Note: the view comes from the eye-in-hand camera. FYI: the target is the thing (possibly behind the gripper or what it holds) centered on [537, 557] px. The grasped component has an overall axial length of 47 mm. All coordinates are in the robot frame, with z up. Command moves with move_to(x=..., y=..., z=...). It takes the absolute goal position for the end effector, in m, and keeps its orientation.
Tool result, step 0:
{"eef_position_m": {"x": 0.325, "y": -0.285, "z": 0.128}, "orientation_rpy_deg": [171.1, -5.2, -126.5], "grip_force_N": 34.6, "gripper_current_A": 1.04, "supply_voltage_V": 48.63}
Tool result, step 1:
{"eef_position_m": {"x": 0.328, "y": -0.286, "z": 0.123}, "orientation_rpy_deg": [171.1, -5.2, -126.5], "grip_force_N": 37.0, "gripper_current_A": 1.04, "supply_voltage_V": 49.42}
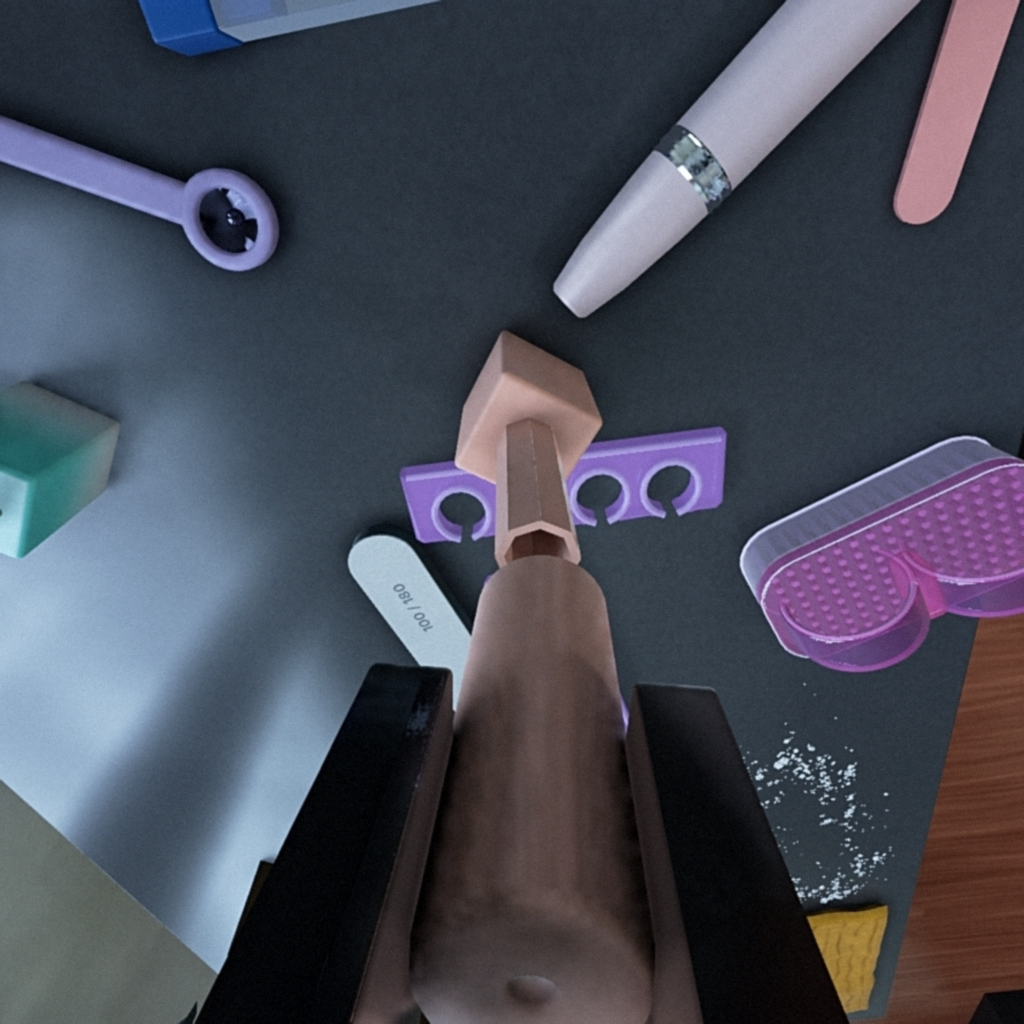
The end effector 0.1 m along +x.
move_to(x=0.428, y=-0.286, z=0.123)
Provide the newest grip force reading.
37.0 N
